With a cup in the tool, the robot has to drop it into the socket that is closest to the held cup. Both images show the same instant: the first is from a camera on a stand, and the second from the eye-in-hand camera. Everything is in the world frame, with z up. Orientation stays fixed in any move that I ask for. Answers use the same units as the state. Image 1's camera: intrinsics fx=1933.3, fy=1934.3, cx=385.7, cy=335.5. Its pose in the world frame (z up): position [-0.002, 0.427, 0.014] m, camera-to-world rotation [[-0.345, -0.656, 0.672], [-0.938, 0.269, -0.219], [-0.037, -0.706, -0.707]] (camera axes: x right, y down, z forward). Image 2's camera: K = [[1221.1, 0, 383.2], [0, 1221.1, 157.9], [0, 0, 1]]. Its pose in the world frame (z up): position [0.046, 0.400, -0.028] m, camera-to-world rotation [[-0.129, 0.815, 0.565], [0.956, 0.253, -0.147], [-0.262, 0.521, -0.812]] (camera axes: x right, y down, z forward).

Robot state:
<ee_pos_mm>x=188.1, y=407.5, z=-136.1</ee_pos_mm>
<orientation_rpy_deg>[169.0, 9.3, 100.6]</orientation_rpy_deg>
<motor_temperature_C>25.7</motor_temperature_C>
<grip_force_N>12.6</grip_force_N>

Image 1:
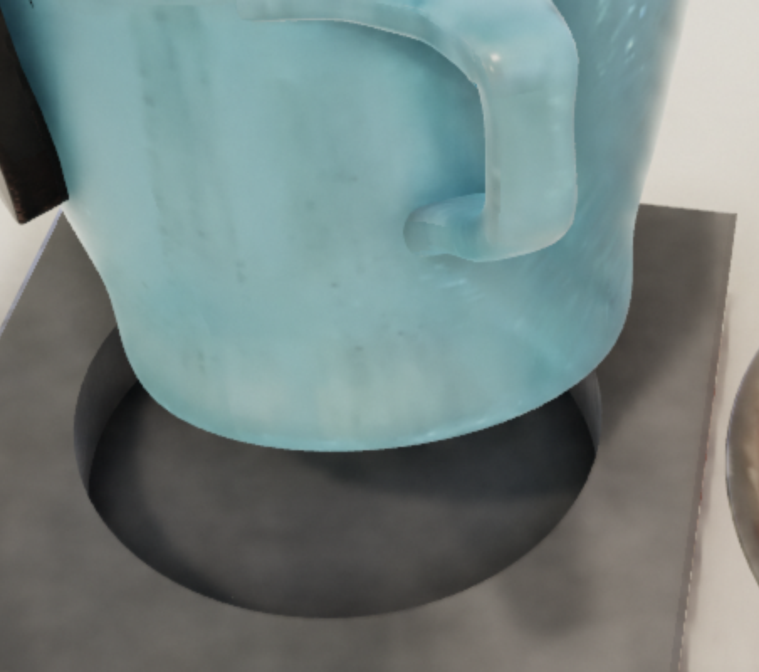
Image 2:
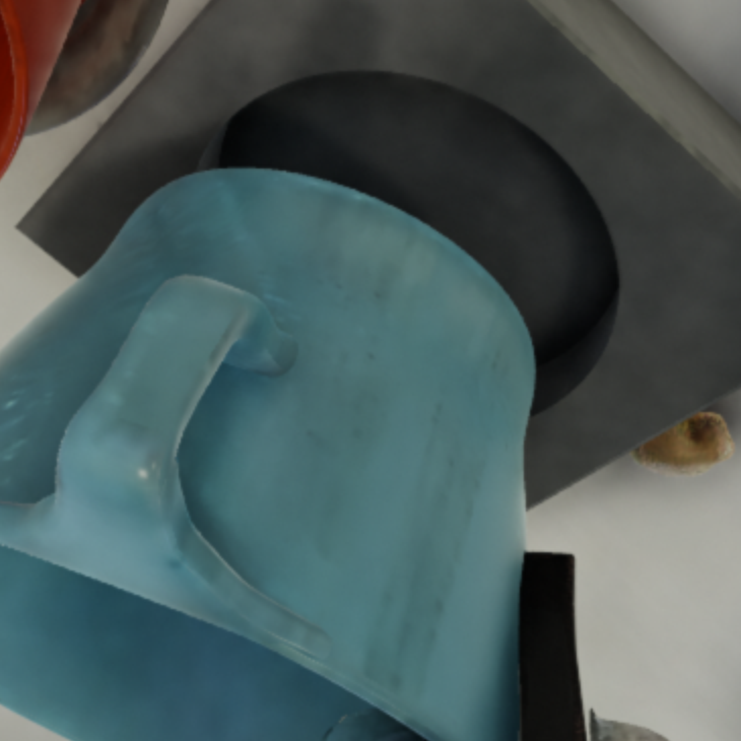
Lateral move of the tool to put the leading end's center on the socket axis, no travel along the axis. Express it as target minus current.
x=-2.4, y=7.6, z=0.0
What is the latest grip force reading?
12.6 N
